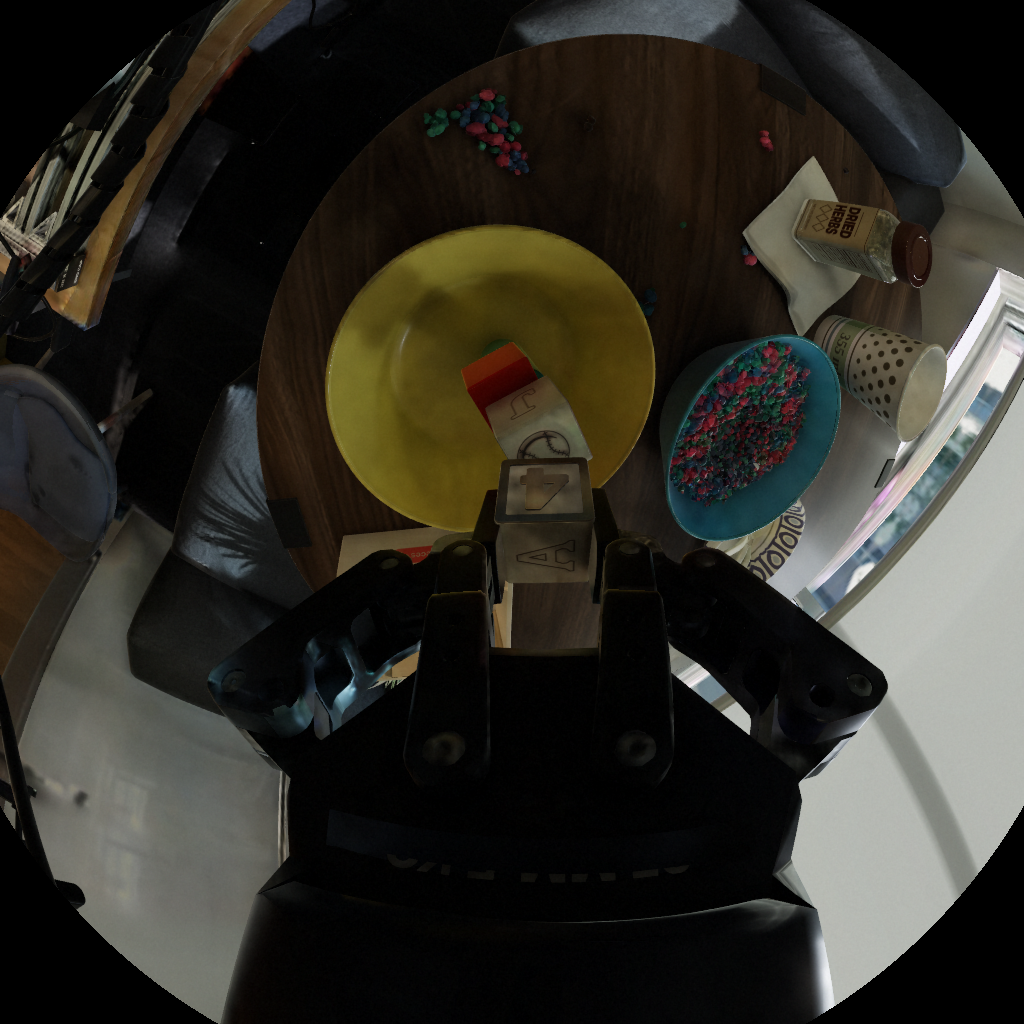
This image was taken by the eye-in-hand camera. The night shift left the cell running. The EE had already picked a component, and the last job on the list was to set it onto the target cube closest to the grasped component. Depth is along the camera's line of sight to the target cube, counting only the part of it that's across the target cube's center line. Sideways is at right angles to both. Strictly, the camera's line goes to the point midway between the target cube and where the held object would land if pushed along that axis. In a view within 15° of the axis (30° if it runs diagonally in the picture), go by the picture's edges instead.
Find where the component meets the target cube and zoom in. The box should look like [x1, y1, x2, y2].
[430, 340, 680, 590]
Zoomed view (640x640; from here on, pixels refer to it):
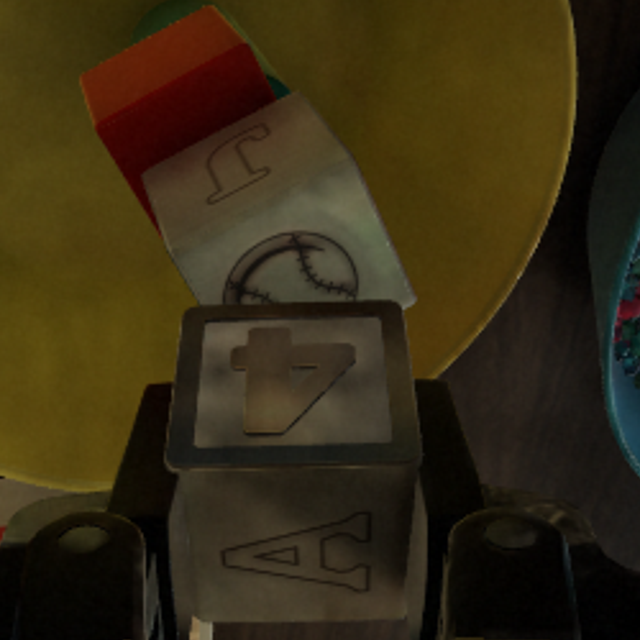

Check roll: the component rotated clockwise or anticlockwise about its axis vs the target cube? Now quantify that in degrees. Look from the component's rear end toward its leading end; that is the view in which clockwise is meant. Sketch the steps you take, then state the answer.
Across its leading end, its midline runs from [194, 389] to [399, 382]
Matched to the target cube, that would run from [204, 416] to [393, 355]
So it's rolled about 21° clockwise
Final answer: clockwise, 21°

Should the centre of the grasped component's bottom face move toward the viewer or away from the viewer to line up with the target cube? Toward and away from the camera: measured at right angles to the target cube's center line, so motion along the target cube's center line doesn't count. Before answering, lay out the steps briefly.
Leading end at [296, 386], target cube at [300, 279]
Gap along the axis ≈ 15.5 mm
Pushed straight on, it lands at [271, 329]
Its miss has a component of 32.2 px away from the viewer
Scale that way ≈ 5.45 px/mm
Offset = 32.2 / 5.45 = 5.9 mm
Final answer: toward

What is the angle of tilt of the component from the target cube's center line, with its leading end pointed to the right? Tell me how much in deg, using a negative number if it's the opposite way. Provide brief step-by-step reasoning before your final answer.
Leading end at [296, 386]
30 mm back along its center line: [297, 547]
If it were straight, that would be at [359, 527]
The difference has a component of 64.4 px to the left
At about 8.25 px/mm, that's 64.4 / 8.25 = 7.8 mm
Its rear end leans asin(7.8 / 30) = 15° that way, so its leading end points to the right
Final answer: 15
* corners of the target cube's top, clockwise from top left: [165, 253], [354, 153], [421, 305], [251, 393]
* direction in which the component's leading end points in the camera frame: [0.06, -0.69, 0.72]
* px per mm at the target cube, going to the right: 6.6
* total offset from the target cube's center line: 9.4 mm
